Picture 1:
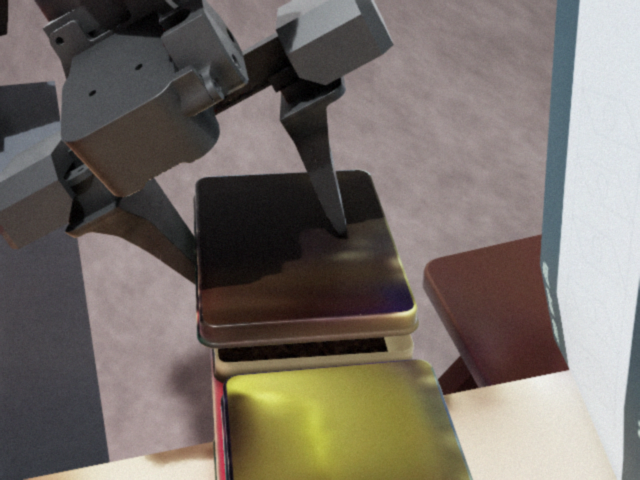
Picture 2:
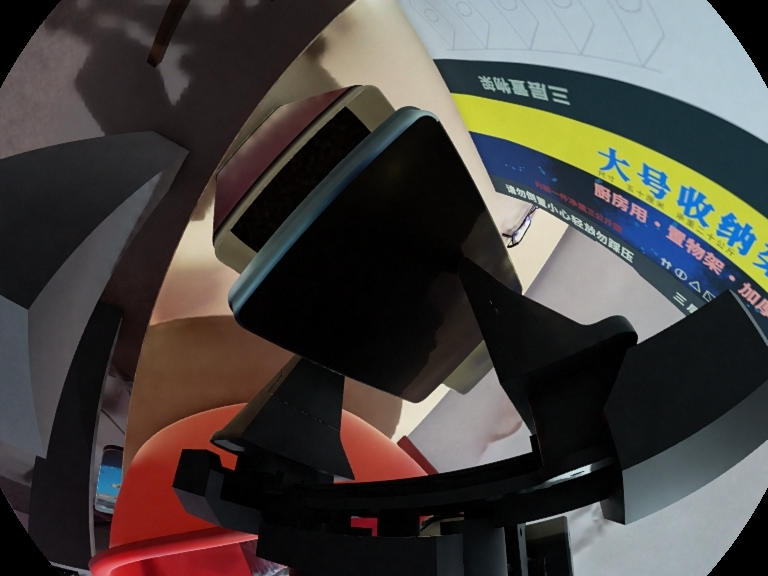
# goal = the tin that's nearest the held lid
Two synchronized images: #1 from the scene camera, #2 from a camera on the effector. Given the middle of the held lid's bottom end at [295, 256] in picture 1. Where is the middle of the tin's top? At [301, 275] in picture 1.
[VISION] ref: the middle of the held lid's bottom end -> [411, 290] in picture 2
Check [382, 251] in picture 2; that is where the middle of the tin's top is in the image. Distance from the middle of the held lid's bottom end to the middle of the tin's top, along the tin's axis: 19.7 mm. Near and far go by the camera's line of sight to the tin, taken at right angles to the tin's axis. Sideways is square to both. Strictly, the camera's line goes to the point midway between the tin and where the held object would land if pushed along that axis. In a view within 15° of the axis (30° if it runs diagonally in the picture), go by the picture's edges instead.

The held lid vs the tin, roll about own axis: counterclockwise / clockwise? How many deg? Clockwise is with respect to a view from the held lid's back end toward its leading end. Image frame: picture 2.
0°
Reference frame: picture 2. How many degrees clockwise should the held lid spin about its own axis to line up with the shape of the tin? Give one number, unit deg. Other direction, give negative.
0
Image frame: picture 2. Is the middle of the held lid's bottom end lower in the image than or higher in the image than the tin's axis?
lower
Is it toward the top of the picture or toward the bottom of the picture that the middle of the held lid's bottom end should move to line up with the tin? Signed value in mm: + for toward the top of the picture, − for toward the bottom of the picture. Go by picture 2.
4.9
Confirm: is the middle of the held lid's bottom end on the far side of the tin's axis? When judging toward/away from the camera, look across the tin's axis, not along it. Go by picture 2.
yes
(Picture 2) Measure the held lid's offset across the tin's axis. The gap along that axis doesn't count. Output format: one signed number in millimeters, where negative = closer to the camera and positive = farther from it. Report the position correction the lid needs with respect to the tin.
-10.9
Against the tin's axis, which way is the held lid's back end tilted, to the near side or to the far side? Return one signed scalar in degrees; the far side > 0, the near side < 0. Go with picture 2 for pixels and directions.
-1
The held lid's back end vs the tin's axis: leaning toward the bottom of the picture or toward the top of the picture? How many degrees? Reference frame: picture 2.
down, 1°
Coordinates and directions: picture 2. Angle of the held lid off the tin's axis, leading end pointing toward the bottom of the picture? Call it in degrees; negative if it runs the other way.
-1
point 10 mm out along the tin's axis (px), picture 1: [301, 259]
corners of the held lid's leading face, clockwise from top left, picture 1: [193, 193], [370, 184], [422, 335], [197, 351]
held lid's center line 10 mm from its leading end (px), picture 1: [295, 239]
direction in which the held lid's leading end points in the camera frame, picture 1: [-0.02, 0.83, 0.56]
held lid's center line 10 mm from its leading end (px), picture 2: [424, 302]
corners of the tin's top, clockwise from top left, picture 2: [372, 77], [486, 253], [388, 361], [206, 254]
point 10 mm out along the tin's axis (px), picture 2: [393, 260]
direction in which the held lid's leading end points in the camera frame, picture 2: [-0.47, -0.49, 0.74]
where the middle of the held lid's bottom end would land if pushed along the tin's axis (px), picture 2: [389, 270]
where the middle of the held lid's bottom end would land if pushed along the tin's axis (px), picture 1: [294, 290]
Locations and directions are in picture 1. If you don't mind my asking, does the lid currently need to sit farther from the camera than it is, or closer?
farther
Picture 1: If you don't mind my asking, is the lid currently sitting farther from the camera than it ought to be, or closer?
closer
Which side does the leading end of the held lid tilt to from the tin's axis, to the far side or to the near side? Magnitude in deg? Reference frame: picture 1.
near side, 1°
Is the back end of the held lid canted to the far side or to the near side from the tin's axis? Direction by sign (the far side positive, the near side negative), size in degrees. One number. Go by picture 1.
1
